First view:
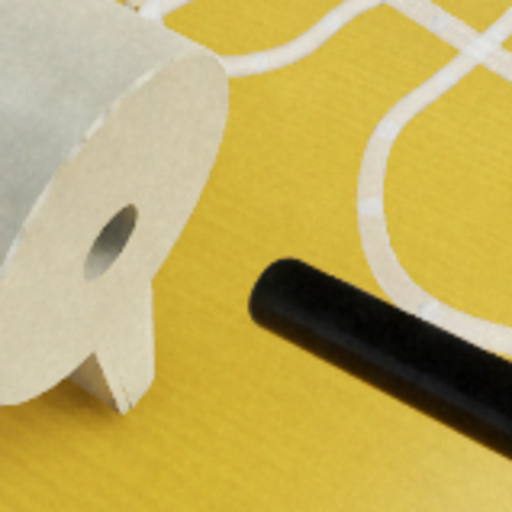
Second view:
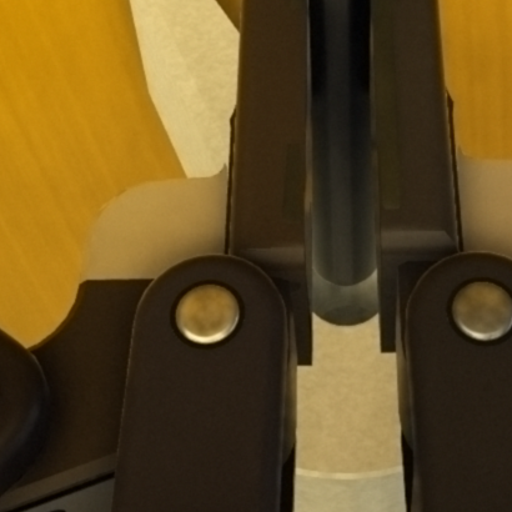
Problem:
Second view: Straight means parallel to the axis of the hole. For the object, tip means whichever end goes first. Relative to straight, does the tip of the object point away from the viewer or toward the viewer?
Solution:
away
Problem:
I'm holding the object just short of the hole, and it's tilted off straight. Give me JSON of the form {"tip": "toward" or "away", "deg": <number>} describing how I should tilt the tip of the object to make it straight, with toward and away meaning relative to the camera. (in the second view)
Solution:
{"tip": "toward", "deg": 6}
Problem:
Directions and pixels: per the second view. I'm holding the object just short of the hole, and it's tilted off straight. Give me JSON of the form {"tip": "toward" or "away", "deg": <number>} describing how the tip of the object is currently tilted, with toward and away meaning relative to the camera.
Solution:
{"tip": "away", "deg": 6}
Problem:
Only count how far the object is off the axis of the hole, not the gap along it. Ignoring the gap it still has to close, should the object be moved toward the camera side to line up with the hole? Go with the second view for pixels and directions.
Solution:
No
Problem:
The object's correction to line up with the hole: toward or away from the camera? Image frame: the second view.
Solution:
Away
